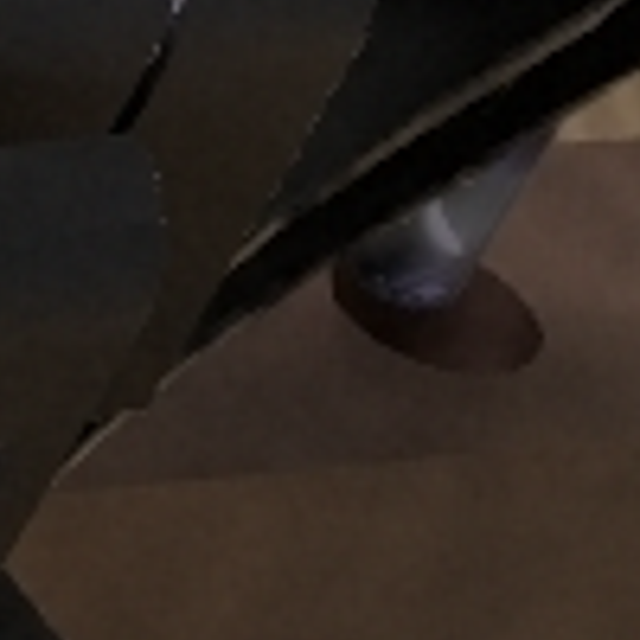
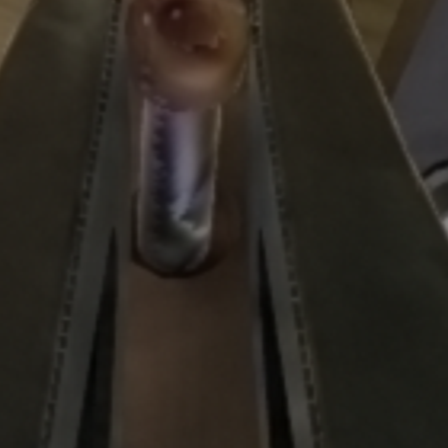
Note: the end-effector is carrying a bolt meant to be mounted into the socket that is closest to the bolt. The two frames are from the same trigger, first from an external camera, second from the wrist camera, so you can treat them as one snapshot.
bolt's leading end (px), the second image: [173, 243]
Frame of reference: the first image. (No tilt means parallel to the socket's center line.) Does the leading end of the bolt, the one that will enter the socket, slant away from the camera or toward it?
away
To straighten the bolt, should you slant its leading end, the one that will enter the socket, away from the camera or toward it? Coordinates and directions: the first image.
toward
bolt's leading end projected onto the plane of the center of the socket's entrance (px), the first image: [379, 313]
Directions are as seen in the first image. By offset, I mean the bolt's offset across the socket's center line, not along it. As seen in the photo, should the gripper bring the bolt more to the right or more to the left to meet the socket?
It should bring it more to the right.
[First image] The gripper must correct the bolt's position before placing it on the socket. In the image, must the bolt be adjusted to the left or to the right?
To the right
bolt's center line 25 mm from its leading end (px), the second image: [183, 49]
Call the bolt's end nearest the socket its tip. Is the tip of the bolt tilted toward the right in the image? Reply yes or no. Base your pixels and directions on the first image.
no
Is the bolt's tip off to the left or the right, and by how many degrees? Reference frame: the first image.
The left, 7°
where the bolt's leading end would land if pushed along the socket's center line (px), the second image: [177, 259]
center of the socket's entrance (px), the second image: [179, 223]
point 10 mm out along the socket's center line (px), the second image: [161, 151]
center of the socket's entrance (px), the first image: [435, 305]
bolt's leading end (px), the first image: [396, 270]
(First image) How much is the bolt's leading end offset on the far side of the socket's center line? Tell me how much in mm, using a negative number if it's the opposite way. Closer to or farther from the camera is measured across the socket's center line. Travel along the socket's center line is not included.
-2.4
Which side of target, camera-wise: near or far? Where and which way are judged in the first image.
Near.
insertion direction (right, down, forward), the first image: [-0.34, 0.83, 0.44]
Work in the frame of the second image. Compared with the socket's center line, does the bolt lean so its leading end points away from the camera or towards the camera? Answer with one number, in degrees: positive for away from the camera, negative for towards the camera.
+2
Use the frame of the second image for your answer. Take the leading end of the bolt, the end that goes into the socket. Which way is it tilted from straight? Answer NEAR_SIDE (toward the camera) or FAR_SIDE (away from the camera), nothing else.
FAR_SIDE
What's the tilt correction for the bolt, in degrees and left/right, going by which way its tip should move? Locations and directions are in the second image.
9° right
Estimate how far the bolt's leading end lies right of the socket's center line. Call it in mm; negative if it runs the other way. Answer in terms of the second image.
-0.8
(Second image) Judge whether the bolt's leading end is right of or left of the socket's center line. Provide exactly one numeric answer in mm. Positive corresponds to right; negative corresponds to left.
-0.8
